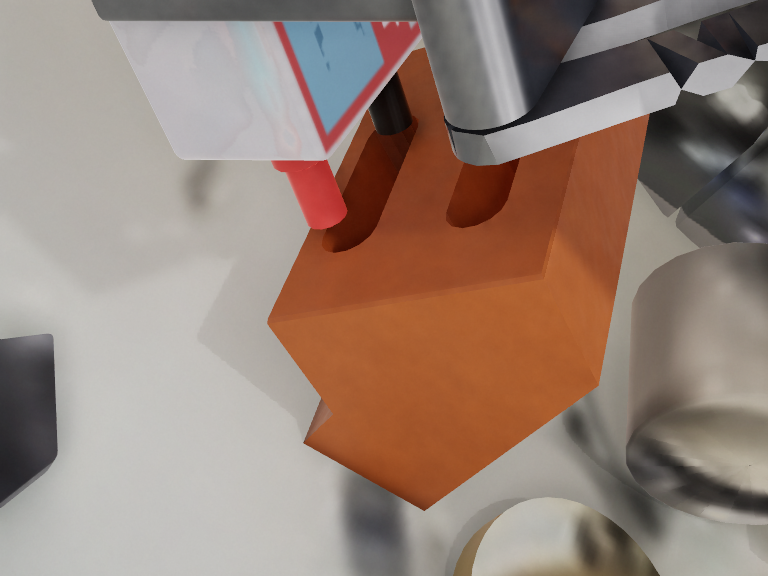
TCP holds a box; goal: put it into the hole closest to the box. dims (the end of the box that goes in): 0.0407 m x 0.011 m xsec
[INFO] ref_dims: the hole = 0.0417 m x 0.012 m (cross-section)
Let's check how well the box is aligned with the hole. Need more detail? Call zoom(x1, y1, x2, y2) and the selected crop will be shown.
zoom(110, 0, 540, 430)
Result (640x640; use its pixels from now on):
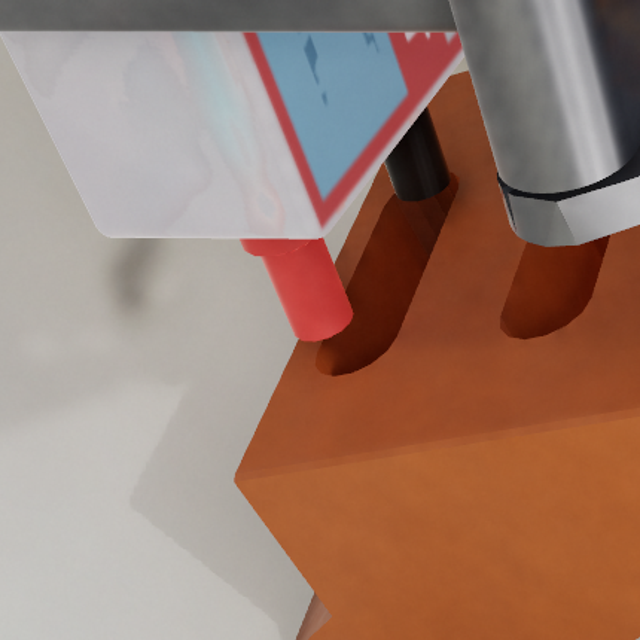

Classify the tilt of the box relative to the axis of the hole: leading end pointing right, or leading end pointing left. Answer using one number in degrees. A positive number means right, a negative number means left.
-8.6

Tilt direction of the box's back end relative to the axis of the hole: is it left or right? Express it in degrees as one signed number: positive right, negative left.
8.6

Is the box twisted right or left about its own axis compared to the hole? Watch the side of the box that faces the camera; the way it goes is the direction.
left

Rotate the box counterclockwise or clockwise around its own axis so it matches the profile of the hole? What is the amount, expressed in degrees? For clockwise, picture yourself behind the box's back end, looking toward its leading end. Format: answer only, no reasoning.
counterclockwise, 8.7 degrees

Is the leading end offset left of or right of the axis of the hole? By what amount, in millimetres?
left, 0.5 mm

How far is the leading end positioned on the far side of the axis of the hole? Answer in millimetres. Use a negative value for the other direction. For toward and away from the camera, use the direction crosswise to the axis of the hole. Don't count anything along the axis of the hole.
-0.1

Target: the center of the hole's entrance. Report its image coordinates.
(390, 267)

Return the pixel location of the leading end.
(375, 250)

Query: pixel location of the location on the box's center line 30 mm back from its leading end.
(297, 46)

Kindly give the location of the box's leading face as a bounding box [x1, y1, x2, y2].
[295, 169, 448, 341]

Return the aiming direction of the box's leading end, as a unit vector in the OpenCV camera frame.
[0.30, 0.75, 0.59]

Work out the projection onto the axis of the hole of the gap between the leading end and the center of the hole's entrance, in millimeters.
3.4 mm

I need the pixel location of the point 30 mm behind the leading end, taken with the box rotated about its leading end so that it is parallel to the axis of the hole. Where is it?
(262, 60)

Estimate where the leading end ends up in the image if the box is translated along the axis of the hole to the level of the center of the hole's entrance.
(387, 270)

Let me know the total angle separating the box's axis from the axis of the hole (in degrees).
8.9 degrees
